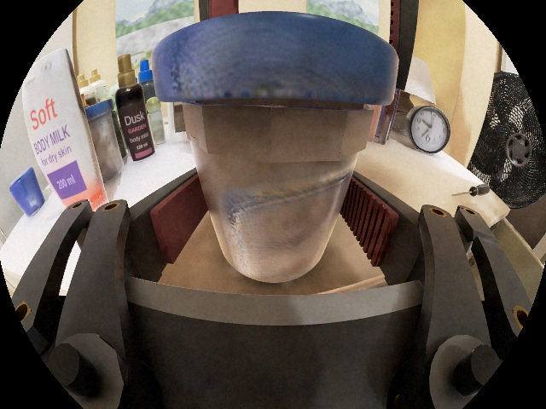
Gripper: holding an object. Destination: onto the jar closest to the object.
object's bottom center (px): x=274, y=83
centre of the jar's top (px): x=278, y=91
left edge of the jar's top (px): x=191, y=96
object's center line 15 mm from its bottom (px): x=275, y=47
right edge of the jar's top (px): x=364, y=101
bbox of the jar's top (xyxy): [182, 85, 371, 110]
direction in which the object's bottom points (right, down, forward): [-0.01, 0.76, 0.65]
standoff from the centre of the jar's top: 3.9 mm
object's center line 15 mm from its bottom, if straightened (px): x=275, y=47
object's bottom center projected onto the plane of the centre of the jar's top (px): x=274, y=92
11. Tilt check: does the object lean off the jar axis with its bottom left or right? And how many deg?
right, 1°
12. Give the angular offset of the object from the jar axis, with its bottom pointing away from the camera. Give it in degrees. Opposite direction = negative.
1
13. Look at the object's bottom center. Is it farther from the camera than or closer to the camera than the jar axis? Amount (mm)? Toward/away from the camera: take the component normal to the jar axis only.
Unclear from this view: probably between 19.0 mm closer and 1.0 mm farther. I'd look again from closer, or from another side.
